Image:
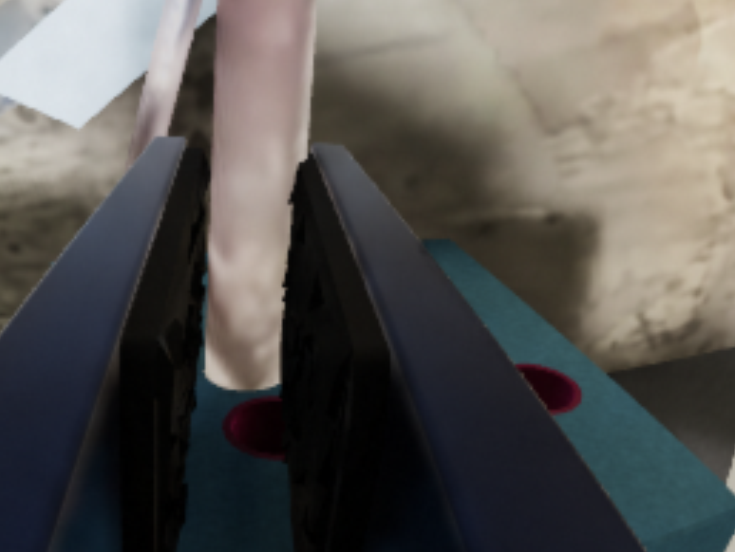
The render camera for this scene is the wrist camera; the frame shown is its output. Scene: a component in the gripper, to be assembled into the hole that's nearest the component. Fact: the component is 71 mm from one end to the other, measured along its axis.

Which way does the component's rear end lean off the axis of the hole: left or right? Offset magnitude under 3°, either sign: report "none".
none
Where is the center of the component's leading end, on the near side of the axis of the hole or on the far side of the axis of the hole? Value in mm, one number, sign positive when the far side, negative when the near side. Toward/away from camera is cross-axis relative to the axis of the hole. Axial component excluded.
3.3
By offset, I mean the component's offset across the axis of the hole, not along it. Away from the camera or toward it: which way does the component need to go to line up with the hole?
toward
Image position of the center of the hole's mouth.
(278, 427)
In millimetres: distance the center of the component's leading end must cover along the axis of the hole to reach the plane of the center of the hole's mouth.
5.8 mm
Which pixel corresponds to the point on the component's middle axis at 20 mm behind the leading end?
(256, 216)
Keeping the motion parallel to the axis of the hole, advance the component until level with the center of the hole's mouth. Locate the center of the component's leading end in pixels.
(243, 408)
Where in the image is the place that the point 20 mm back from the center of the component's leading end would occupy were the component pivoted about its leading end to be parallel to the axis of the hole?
(257, 218)
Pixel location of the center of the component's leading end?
(246, 370)
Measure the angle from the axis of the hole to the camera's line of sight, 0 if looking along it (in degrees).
53
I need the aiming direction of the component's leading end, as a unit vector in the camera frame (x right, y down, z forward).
[-0.03, 0.92, 0.39]
